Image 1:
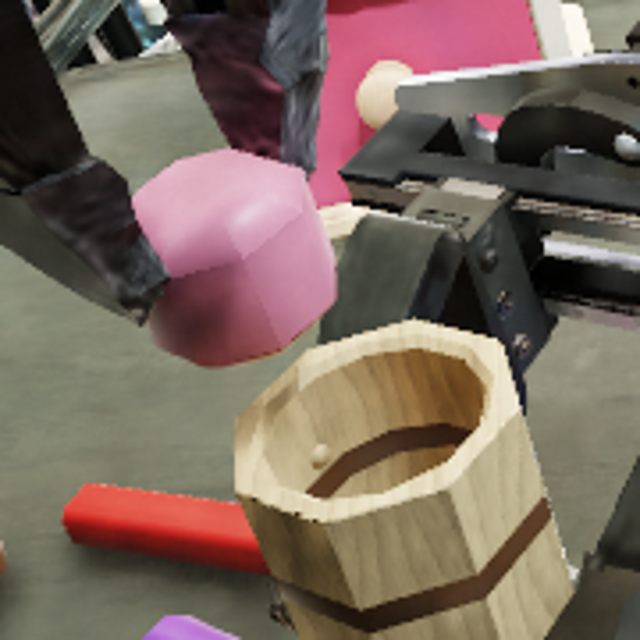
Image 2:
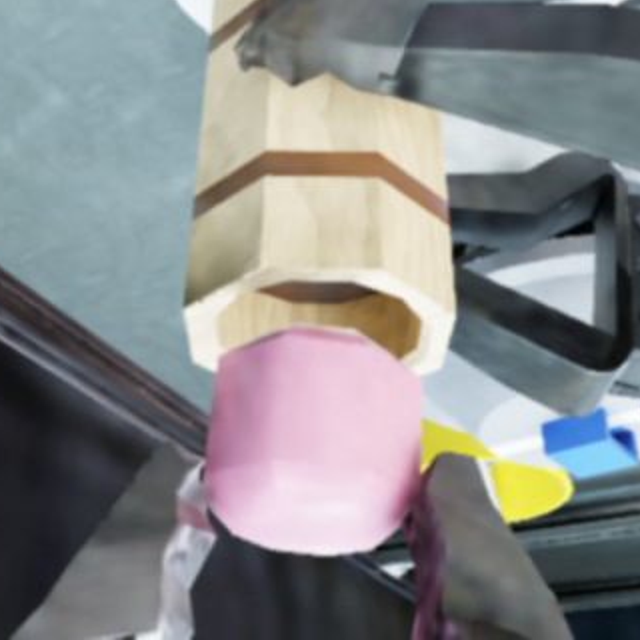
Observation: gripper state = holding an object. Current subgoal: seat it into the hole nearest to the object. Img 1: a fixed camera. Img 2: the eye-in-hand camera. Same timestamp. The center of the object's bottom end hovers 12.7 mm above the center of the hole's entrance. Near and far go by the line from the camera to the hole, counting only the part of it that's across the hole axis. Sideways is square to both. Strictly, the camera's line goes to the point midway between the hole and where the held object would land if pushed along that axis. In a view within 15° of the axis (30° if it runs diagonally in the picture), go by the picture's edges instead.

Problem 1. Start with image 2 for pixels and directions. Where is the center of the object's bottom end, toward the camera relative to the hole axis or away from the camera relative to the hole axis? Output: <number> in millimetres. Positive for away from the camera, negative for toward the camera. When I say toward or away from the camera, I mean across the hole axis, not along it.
-18.4
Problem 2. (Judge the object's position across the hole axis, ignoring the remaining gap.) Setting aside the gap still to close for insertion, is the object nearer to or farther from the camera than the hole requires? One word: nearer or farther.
nearer
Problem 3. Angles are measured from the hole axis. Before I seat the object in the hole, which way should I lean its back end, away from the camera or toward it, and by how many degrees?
Toward the camera, by 2 degrees.
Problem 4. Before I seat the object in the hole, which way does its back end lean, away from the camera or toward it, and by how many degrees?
Away from the camera, by 2 degrees.
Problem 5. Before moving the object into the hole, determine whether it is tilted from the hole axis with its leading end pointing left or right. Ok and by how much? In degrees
Right, 3°
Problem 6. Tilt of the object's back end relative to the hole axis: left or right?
Left
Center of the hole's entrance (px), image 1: (373, 413)
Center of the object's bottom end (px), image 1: (257, 323)
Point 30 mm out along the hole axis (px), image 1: (311, 246)
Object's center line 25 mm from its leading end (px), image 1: (197, 188)
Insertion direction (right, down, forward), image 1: [0.21, 0.82, 0.53]
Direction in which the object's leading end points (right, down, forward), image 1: [0.21, 0.78, 0.59]
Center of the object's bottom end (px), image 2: (318, 355)
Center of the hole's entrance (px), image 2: (316, 340)
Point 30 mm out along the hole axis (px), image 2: (315, 521)
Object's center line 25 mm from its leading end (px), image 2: (305, 534)
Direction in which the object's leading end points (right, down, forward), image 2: [0.10, -0.86, 0.50]
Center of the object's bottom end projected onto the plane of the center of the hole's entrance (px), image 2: (318, 278)
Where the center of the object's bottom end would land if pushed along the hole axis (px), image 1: (283, 389)
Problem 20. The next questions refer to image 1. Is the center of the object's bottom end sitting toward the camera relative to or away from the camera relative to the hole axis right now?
Away
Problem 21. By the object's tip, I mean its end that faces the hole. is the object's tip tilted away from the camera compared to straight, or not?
yes
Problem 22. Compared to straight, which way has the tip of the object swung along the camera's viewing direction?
Away from the camera
